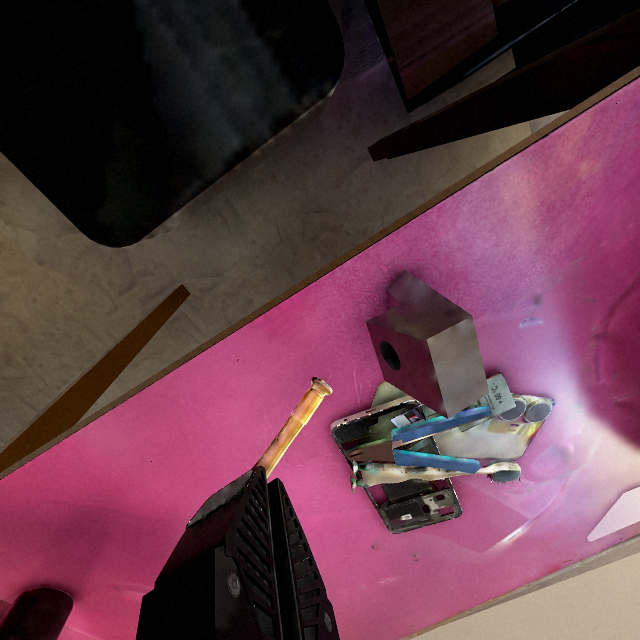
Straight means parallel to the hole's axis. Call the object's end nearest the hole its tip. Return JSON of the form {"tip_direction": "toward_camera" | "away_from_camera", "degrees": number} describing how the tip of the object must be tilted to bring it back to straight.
{"tip_direction": "toward_camera", "degrees": 8}
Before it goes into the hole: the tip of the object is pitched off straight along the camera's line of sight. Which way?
Away from the lens
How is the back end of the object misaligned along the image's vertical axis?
Tilted down
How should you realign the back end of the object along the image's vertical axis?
Tilt it up
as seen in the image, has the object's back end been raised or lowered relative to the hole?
it's been lowered.
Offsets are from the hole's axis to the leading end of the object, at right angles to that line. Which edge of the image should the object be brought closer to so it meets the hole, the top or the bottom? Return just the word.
bottom
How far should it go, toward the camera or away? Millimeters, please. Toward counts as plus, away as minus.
+12 mm
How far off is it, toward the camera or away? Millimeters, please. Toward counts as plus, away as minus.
-12 mm
